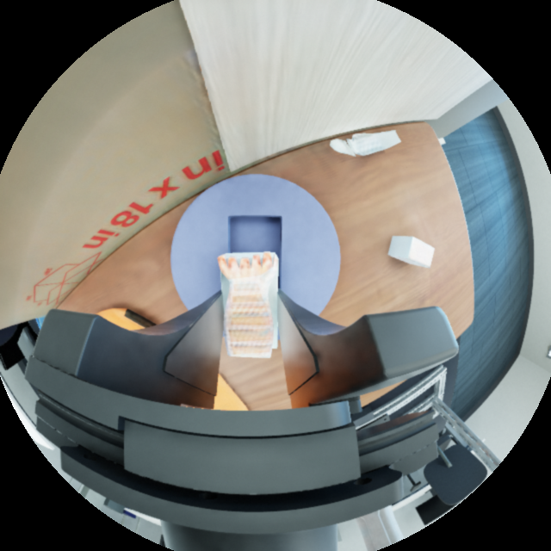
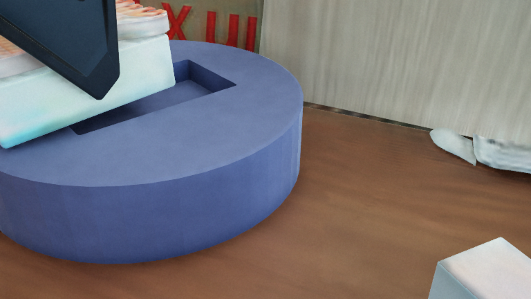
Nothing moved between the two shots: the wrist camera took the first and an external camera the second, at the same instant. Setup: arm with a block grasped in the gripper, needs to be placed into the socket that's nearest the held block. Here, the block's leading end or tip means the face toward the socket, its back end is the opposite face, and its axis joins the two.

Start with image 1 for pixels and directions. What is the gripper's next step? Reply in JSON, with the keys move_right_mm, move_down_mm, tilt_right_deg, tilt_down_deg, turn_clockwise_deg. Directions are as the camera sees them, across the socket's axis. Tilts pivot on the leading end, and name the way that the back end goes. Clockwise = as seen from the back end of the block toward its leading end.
{"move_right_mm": 3.1, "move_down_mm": -25.3, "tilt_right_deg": 0, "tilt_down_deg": -4, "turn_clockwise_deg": 1}
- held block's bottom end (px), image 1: (251, 296)
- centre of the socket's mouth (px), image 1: (254, 262)
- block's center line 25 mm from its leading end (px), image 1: (250, 310)
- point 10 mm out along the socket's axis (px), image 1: (254, 264)
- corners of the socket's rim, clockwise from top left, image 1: (228, 215), (282, 215), (280, 307), (230, 307)
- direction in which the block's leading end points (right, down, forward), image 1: [-0.08, -0.25, 0.96]
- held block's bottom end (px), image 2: (78, 98)
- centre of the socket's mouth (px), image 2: (141, 91)
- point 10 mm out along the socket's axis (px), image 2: (139, 68)
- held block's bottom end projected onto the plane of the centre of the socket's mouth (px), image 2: (80, 105)
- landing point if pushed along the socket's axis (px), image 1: (251, 295)
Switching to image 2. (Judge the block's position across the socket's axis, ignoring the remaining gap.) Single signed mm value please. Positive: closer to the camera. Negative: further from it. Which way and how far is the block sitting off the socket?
6.5
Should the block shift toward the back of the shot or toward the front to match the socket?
Toward the back
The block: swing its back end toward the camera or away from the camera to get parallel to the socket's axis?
away
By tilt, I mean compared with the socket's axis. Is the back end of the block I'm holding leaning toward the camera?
Yes.
